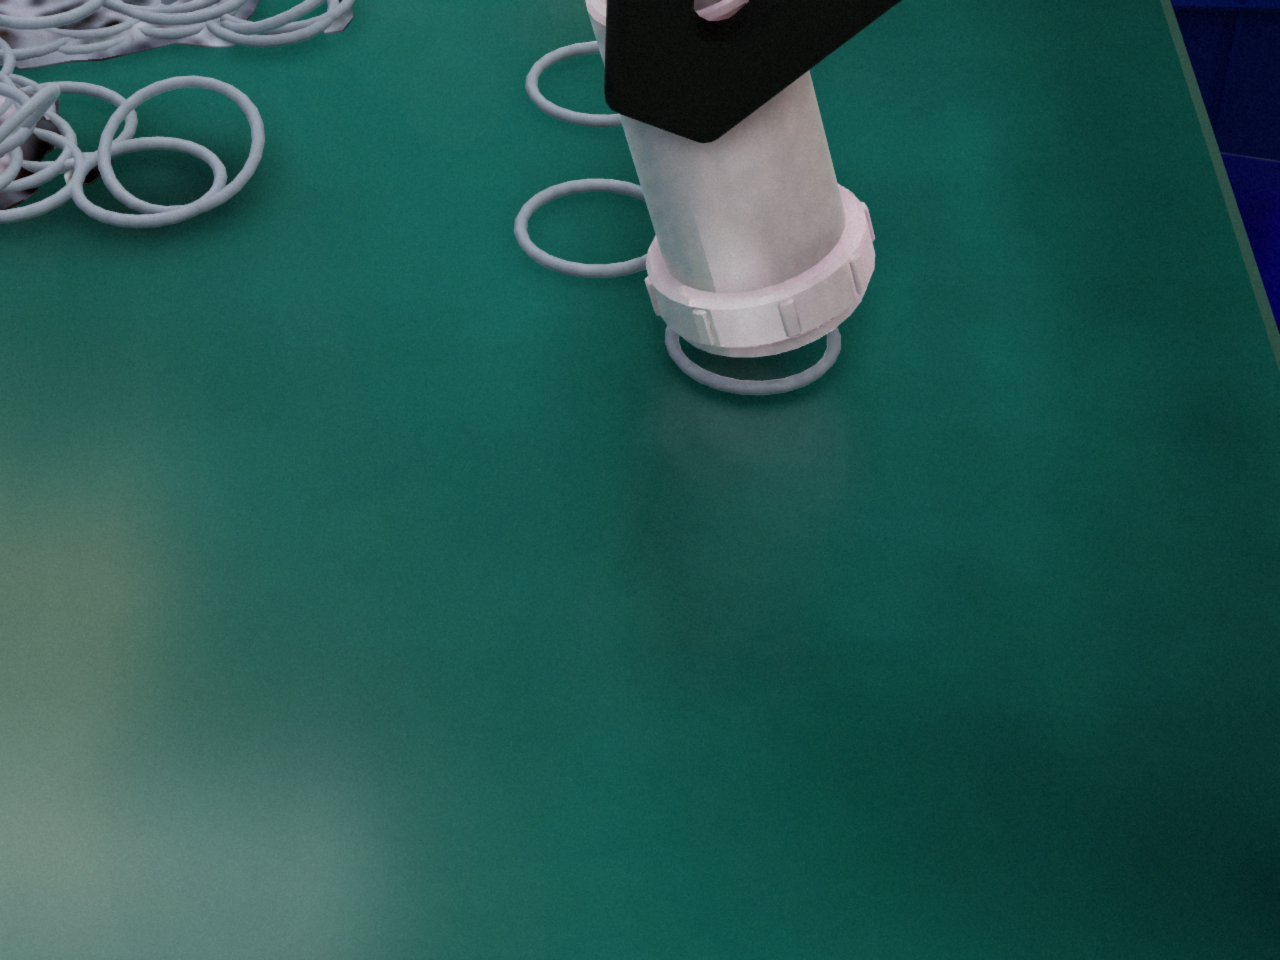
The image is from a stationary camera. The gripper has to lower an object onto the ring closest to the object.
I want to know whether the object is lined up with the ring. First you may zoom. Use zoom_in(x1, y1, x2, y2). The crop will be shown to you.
zoom_in(520, 60, 980, 520)
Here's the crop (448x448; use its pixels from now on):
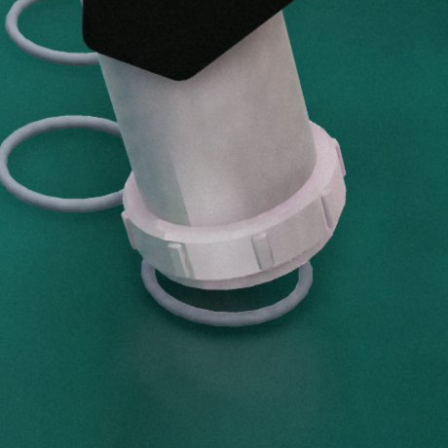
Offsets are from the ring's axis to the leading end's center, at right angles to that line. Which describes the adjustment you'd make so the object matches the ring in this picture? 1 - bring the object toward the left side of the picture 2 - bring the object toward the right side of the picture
1
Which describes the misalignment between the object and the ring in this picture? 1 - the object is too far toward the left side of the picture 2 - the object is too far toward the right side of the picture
2
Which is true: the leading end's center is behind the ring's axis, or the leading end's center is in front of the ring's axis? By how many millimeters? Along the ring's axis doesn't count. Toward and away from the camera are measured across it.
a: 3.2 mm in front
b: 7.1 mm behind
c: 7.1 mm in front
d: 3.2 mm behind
a
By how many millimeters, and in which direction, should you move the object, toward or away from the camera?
3.2 mm away from the camera
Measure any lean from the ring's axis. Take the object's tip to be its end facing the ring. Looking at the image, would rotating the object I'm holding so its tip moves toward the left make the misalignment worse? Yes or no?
No
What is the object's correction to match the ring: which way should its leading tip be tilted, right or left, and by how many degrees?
Left, 15.1 degrees
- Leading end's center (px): (244, 233)
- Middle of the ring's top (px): (227, 266)
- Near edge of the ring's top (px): (224, 318)
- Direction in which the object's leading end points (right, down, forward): [0.25, 0.75, 0.61]
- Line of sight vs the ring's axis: 53.9°
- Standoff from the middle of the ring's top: 8.1 mm
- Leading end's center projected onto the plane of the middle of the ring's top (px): (242, 280)
